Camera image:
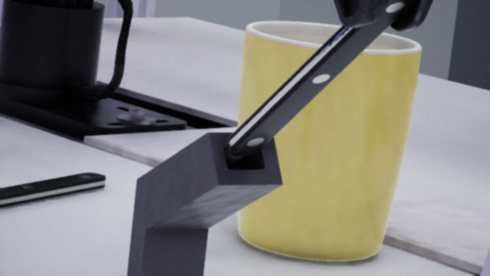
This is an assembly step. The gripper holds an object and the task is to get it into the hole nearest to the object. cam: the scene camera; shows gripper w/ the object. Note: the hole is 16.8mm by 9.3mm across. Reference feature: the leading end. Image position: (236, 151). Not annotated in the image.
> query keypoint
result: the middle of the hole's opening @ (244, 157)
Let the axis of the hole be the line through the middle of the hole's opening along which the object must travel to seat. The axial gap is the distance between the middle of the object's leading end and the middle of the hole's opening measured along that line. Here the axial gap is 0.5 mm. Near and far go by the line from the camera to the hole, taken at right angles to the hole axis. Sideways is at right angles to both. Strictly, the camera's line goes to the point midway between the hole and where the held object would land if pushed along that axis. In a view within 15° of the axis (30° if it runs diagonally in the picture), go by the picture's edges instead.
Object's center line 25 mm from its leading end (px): (270, 118)
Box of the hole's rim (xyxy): [222, 145, 265, 170]
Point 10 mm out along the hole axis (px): (258, 149)
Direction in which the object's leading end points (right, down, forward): [-0.49, 0.47, 0.73]
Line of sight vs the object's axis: 42 deg
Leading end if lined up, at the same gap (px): (244, 157)
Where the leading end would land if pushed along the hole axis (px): (236, 151)
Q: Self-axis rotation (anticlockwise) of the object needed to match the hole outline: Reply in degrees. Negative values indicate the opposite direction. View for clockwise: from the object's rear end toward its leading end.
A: -2
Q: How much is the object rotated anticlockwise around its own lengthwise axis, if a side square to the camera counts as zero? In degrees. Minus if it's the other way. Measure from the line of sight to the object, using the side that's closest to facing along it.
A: -33
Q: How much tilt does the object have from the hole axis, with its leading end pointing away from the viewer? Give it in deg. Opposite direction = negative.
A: -4
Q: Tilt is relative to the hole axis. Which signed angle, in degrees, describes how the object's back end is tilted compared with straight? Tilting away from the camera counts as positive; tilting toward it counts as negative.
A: +4°
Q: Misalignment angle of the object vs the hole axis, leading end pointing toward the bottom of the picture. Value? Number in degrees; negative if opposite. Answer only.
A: 8
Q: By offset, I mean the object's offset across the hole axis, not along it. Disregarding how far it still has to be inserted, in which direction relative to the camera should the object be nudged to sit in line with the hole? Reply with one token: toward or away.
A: away
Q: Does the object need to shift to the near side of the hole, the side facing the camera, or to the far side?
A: far
